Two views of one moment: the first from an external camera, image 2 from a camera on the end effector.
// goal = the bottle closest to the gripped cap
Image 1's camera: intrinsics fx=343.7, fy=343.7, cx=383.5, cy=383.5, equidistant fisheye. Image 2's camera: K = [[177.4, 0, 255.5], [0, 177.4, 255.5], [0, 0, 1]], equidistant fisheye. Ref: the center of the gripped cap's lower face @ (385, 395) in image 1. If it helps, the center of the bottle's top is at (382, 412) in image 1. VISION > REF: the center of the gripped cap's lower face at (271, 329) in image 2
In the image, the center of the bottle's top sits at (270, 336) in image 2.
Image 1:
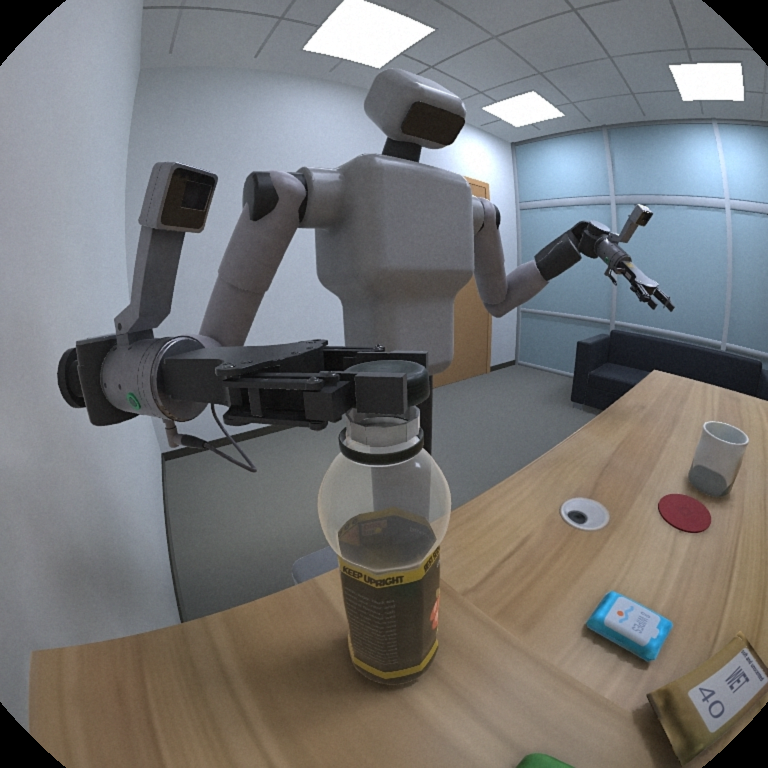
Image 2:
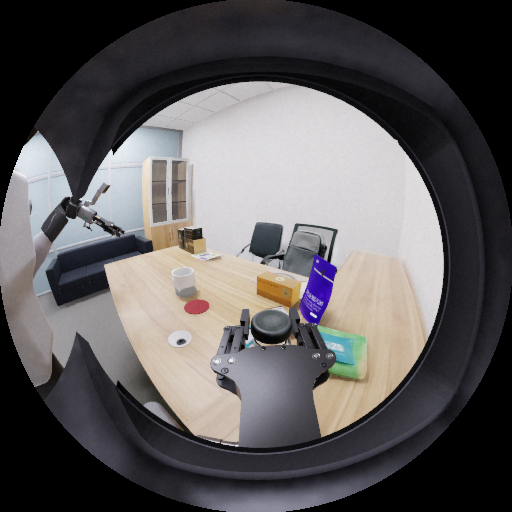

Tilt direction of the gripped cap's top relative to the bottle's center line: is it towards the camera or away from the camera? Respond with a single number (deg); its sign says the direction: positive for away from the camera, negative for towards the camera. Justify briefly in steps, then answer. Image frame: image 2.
Leading end at (271, 329)
10 mm back along its center line: (271, 322)
If it were straight, that would be at (271, 322)
The difference has a component of 0.2 px towards the camera
At about 0.64 px/mm, that's 0.2 / 0.64 = 0.3 mm
Its top leans asin(0.3 / 10) = 2° that way, so its leading end points away from the camera
So: -2
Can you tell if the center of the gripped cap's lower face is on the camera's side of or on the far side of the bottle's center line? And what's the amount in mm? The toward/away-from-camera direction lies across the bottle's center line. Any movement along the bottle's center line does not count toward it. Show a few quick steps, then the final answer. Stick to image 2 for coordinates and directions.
Image 2: leading end at (271, 329), bottle at (270, 336)
Image 1: leading end at (385, 395), bottle at (382, 412)
Let g be the gap along the axis, d the offset away from image 2's camera, and s the offset to the right in image 2
s ≈ -0.3 mm
In image 2 it looks 7.1 mm out along the axis: 0.72 g + 0.7 d = 7.1
In image 1 it looks 7.7 mm out along the axis: 0.93 g - 0.16 d - 0.34 s = 7.7
Solving: g = 8.4 mm, d = 1.5 mm
So: Far side, 1.5 mm
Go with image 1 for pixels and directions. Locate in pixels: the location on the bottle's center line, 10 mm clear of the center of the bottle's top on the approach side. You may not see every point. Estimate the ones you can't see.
(381, 392)
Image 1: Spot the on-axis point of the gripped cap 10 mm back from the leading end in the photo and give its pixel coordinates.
(383, 374)
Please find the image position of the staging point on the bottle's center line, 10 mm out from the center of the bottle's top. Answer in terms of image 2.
(271, 329)
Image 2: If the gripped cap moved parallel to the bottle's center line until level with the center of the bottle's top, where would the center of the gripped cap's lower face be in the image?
(270, 335)
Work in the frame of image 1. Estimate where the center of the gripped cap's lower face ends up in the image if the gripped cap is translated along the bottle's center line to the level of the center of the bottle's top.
(385, 412)
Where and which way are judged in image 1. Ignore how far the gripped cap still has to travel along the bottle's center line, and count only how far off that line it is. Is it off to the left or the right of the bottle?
right
